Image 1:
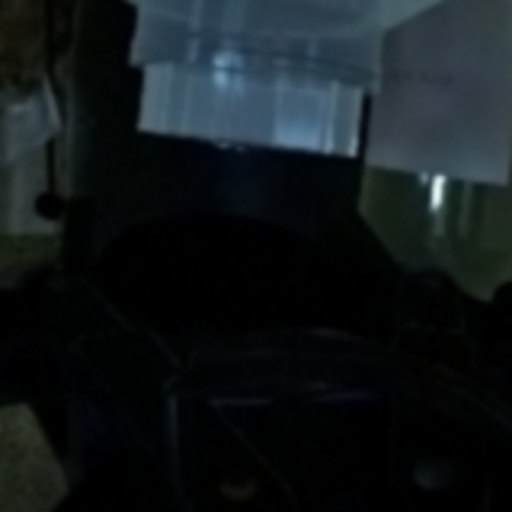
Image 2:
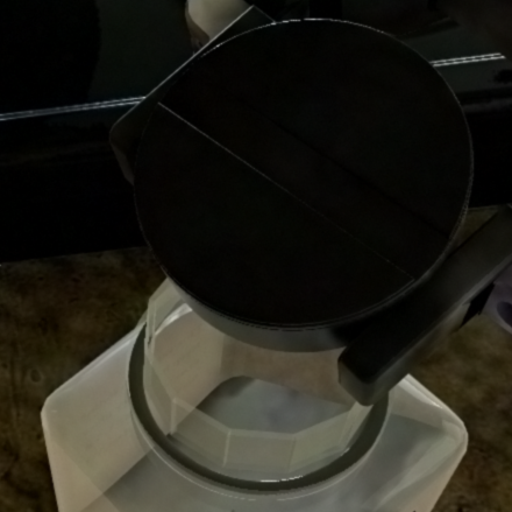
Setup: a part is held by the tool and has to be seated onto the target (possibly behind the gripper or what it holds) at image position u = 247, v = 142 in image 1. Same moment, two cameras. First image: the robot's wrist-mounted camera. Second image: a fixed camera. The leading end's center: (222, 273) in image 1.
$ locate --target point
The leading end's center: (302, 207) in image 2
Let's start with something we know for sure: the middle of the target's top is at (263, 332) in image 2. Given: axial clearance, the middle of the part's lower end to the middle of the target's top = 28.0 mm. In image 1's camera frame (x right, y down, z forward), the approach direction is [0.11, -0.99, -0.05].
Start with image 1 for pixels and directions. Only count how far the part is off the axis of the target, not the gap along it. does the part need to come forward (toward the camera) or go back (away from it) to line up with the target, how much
back, 10.4 mm

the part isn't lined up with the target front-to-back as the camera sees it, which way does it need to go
back, away from the camera

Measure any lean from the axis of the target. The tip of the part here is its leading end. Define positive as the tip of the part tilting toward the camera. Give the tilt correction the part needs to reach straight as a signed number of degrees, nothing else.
-22

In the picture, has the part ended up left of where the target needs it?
Yes
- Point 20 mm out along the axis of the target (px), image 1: (236, 230)
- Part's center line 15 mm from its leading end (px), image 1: (215, 329)
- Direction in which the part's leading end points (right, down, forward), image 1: [0.02, -0.91, -0.40]
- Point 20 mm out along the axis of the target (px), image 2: (273, 274)
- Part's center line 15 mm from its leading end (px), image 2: (295, 175)
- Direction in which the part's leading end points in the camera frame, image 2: [0.32, 0.26, 0.91]
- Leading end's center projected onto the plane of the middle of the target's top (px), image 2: (285, 294)
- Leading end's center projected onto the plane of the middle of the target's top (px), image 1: (239, 142)

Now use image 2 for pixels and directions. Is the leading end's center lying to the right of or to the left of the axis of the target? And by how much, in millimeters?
Right, 2.8 mm
